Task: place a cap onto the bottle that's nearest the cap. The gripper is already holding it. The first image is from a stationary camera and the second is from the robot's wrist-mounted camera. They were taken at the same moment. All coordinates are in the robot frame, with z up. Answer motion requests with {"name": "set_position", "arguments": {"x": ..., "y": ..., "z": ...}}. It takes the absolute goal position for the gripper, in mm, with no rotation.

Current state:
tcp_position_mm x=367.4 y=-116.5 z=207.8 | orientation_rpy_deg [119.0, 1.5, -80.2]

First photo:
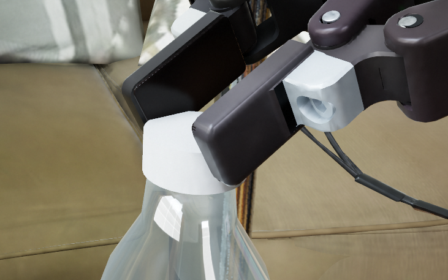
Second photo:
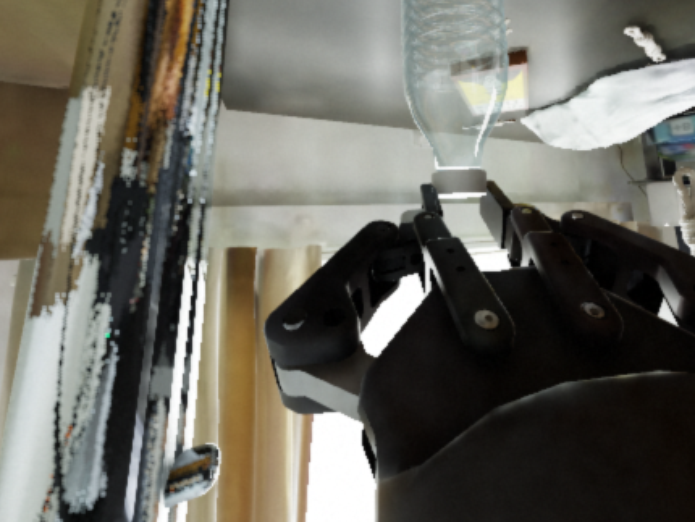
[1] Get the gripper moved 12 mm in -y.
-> {"name": "set_position", "arguments": {"x": 367.4, "y": -128.5, "z": 207.8}}
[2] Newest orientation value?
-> [119.0, 1.5, -80.2]
